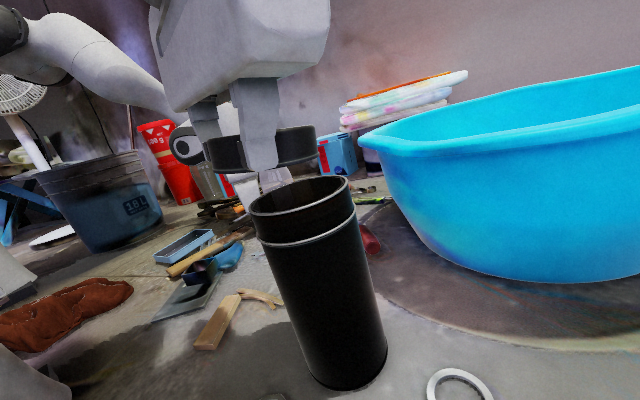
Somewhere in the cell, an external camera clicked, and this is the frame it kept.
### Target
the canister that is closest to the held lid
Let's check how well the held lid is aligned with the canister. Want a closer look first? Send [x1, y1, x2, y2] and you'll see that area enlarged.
[180, 60, 430, 310]
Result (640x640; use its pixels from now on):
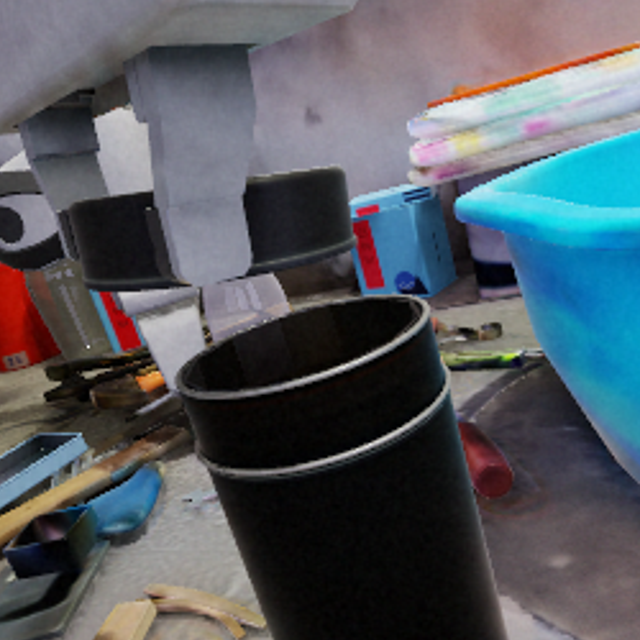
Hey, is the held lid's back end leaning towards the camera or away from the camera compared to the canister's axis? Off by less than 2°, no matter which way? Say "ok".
ok
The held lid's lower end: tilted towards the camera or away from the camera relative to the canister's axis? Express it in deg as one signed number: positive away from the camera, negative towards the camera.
-0.5
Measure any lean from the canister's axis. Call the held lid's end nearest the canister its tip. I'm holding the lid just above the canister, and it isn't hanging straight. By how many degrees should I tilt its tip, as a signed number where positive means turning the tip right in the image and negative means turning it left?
7.7°
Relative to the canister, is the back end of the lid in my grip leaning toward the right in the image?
Yes
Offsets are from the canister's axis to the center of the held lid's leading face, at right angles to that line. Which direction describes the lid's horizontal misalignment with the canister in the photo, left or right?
Left
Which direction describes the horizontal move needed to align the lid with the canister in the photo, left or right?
Right
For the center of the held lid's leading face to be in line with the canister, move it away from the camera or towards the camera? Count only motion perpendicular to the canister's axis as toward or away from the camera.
towards
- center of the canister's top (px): [301, 336]
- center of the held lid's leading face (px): [225, 261]
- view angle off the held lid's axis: 83.3°
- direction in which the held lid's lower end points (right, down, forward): [0.13, 0.95, 0.29]
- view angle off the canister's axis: 74.9°
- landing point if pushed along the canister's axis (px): [251, 341]
